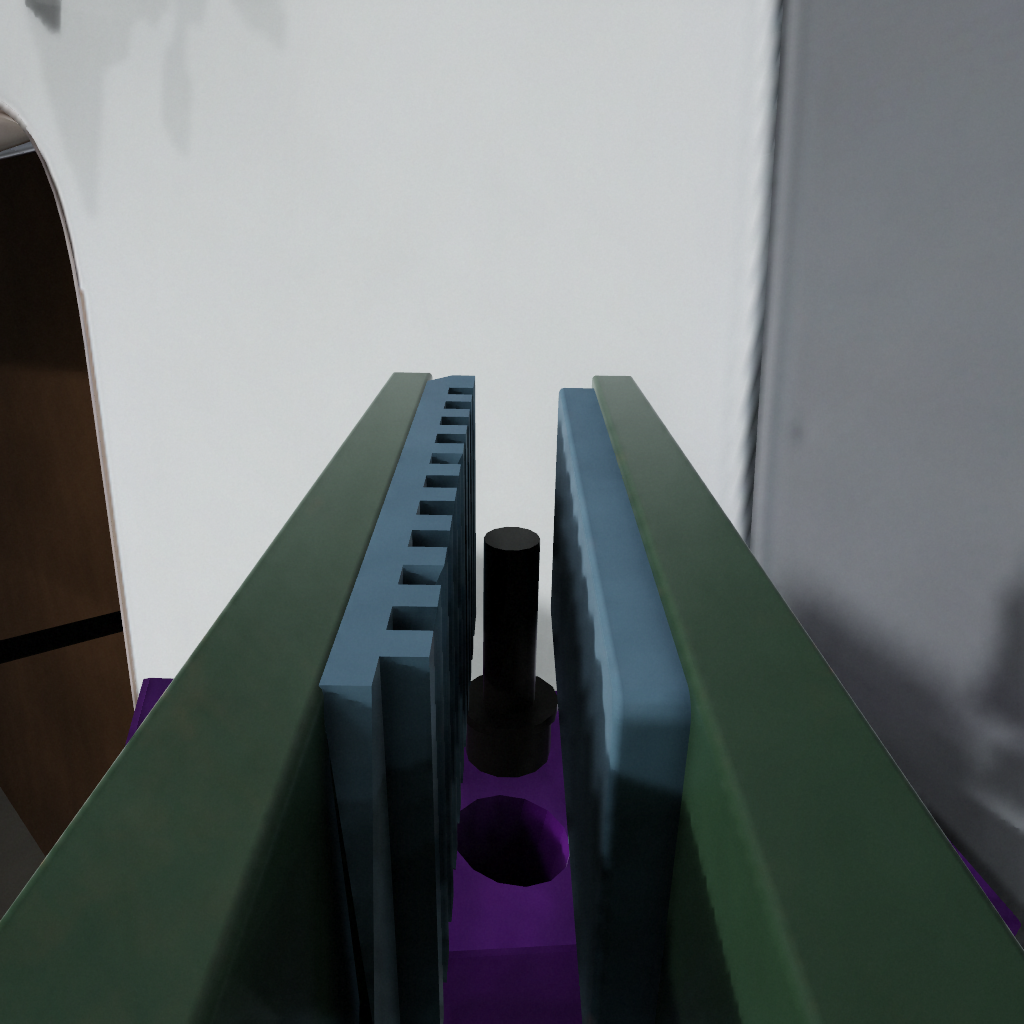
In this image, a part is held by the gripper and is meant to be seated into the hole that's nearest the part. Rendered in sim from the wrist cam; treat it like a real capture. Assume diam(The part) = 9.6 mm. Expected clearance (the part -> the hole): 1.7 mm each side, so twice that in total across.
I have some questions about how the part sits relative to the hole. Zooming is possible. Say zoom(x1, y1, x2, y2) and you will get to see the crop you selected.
zoom(160, 414, 770, 1024)
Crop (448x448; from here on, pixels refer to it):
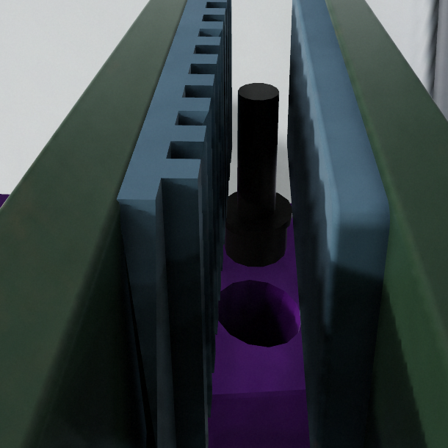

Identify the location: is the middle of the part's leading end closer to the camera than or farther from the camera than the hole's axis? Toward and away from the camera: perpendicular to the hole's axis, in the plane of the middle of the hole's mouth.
closer

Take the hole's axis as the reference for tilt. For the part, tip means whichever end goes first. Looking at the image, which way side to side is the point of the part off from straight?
Right
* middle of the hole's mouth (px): [258, 311]
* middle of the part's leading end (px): [255, 246]
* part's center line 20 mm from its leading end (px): [258, 113]
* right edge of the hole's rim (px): [301, 323]
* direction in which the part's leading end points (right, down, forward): [-0.02, 0.92, 0.40]
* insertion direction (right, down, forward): [-0.19, 0.90, 0.39]

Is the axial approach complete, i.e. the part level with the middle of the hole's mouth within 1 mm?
no
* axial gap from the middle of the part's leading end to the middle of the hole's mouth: 13.8 mm
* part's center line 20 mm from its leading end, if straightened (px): [287, 116]
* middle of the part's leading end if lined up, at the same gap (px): [277, 236]
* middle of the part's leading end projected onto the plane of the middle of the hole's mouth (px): [236, 322]
